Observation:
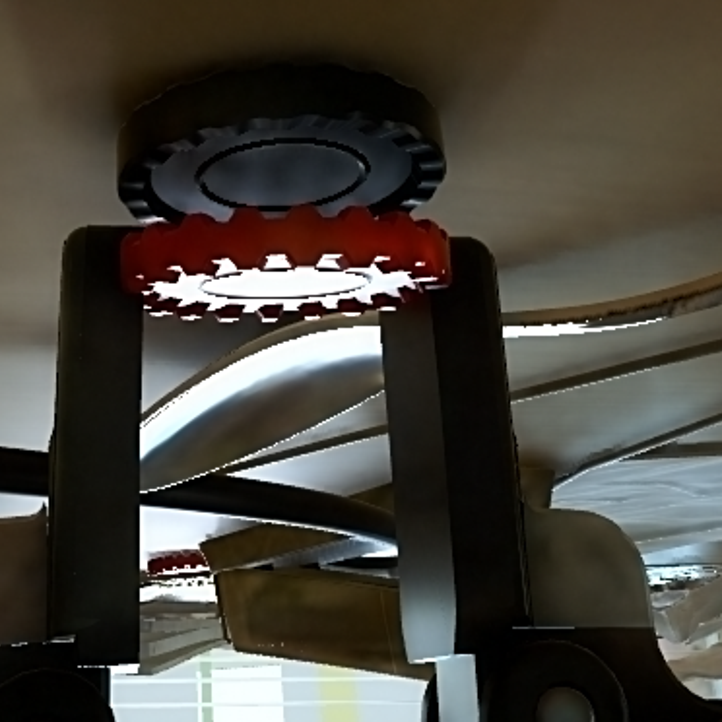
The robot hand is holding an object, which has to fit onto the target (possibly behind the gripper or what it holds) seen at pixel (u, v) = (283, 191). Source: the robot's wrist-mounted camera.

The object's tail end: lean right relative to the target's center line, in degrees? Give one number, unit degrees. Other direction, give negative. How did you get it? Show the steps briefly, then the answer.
Leading end at (283, 242)
10 mm back along its center line: (286, 345)
If it were straight, that would be at (290, 342)
The difference has a component of 3.8 px left
At about 10.62 px/mm, that's 3.8 / 10.62 = 0.4 mm
Its tail end leans asin(0.4 / 10) = 2° that way, so its leading end points right
So: -2

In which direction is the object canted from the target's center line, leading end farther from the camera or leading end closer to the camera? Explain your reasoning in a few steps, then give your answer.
If it were straight, the object would be seen about 69° from end-on
It's seen about 78° from end-on
Its tail end leans 78 - 69 = 9° farther from the camera, so its leading end points closer to the camera
So: closer

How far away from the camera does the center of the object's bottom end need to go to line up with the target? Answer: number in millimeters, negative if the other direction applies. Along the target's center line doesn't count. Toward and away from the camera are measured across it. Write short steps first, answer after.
Leading end at (283, 242), target at (283, 191)
Gap along the axis ≈ 4.7 mm
Pushed straight on, it lands at (279, 198)
Its miss has a component of 6.9 px farther from the camera
Scale that way ≈ 3.99 px/mm
Offset = 6.9 / 3.99 = 1.7 mm
So: -1.7

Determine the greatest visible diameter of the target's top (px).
329 px

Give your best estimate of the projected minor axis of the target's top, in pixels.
132 px

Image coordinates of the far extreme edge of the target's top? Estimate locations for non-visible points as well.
(287, 248)

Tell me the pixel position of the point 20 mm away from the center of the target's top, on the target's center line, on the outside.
(298, 393)

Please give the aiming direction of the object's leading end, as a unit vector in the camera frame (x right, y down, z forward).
[-0.04, -0.97, 0.24]
